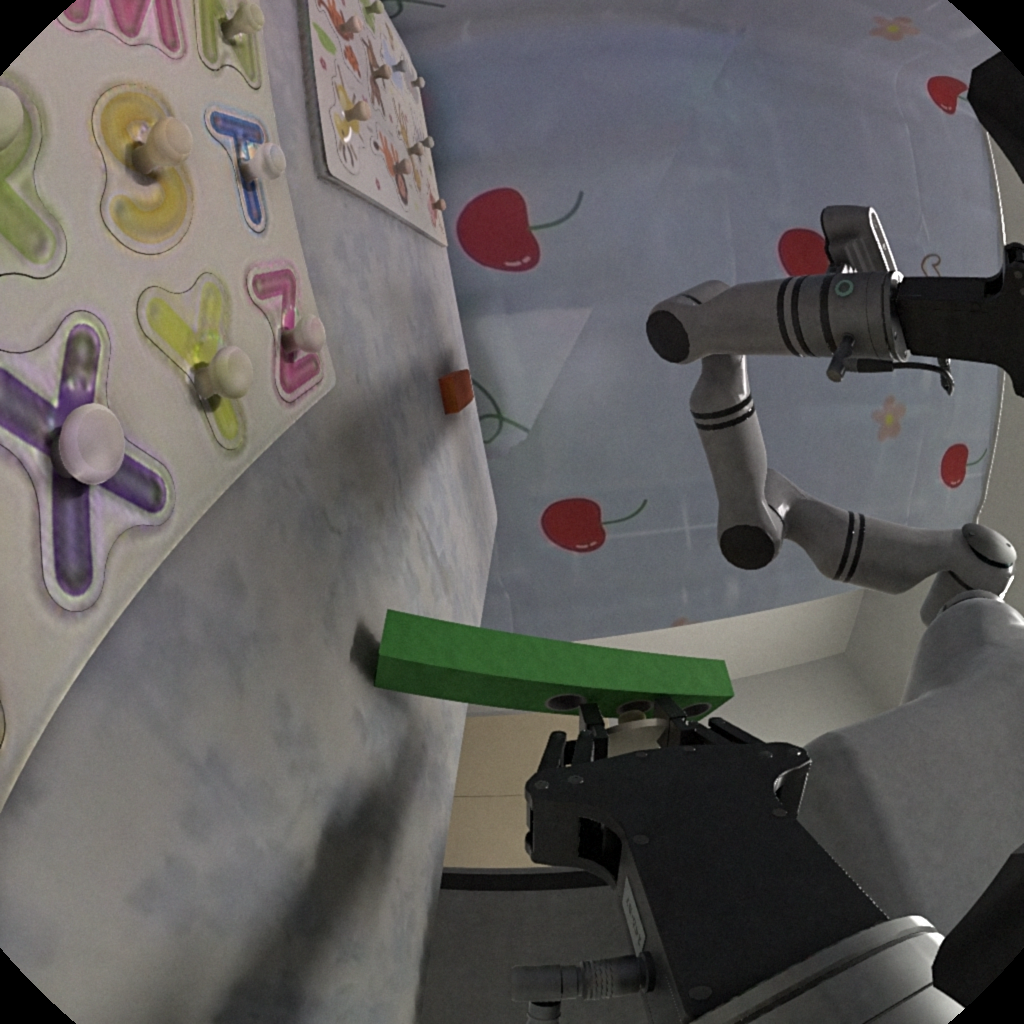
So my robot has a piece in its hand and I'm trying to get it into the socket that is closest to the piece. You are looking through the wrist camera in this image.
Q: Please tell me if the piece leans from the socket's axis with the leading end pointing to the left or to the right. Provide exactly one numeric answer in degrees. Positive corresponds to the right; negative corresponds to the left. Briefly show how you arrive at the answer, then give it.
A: Leading end at (630, 712)
10 mm back along its center line: (633, 733)
If it were straight, that would be at (633, 733)
The difference has a component of 0.0 px to the right
At about 2.32 px/mm, that's 0.0 / 2.32 = 0.0 mm
Its back end leans asin(0.0 / 10) = 0° that way
So: 0
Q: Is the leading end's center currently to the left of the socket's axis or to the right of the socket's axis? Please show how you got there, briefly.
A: Leading end at (630, 712), socket at (635, 708)
Gap along the axis ≈ 2.6 mm
Pushed straight in, it lands at (629, 707)
Its miss has a component of 5.0 px to the left
Scale that way ≈ 2.24 px/mm
Offset = 5.0 / 2.24 = 2.2 mm
So: Left
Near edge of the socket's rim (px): (634, 701)
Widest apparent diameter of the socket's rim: 34 px
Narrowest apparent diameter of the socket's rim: 12 px
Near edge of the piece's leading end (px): (629, 708)
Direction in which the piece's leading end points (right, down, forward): [-0.01, -0.67, 0.74]
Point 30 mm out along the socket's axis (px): (644, 770)
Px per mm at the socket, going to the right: 2.2
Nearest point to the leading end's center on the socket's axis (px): (635, 713)
